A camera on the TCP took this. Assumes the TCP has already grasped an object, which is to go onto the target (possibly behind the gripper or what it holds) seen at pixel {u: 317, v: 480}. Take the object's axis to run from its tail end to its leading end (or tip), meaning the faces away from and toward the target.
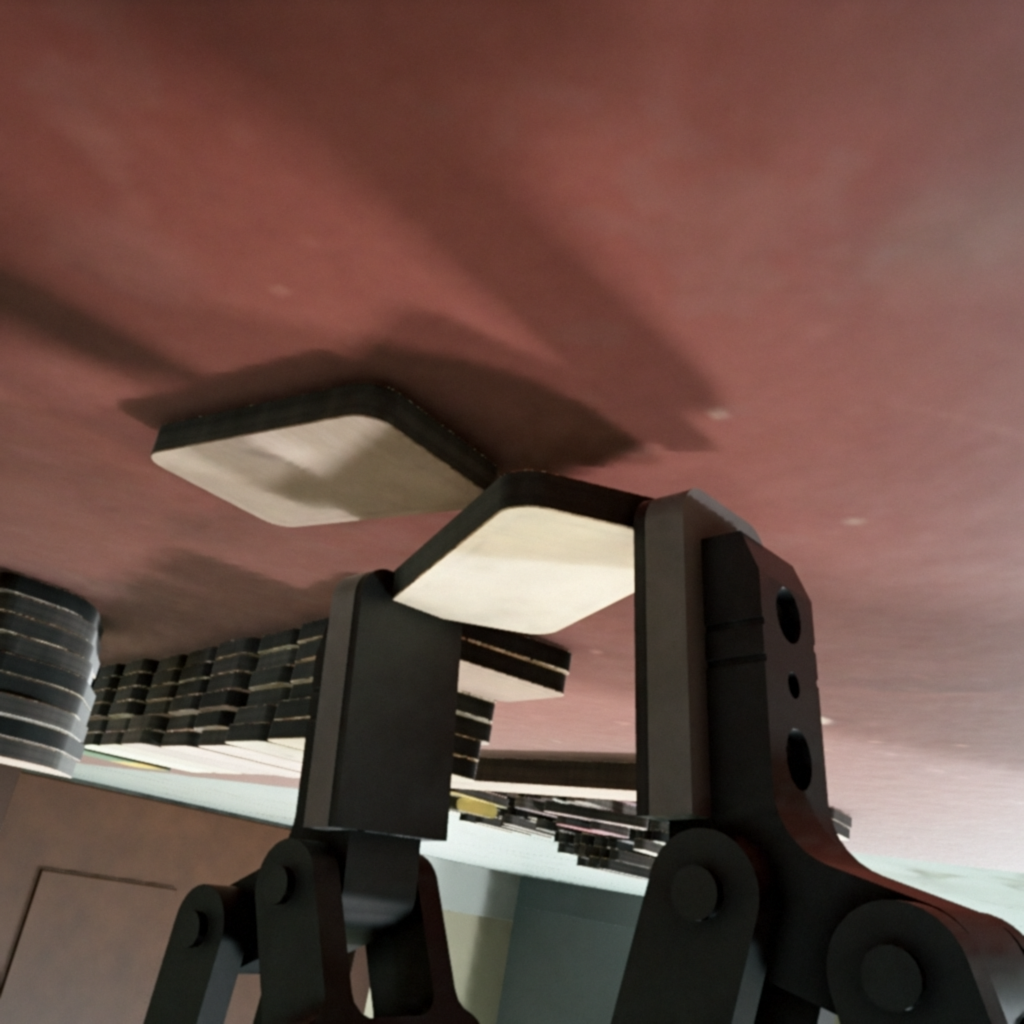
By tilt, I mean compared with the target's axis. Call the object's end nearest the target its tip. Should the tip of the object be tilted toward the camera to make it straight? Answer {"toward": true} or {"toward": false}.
{"toward": true}
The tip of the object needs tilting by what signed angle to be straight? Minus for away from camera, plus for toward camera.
+3°
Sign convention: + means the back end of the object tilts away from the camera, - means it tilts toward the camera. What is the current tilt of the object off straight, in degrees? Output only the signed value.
-3
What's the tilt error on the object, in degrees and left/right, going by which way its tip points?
7° left
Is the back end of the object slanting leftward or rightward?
It slants rightward.
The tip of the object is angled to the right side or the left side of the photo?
It is angled to the left side.
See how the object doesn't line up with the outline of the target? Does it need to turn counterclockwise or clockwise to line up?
clockwise
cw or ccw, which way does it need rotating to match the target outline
cw
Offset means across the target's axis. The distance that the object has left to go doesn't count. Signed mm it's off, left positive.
-32.3 mm
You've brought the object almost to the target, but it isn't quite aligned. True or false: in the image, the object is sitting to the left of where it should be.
False
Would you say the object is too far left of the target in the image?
No
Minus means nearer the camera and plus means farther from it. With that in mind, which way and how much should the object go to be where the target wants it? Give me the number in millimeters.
+5.4 mm
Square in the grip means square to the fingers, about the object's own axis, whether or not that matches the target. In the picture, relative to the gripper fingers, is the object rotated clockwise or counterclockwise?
It's rotated counterclockwise.
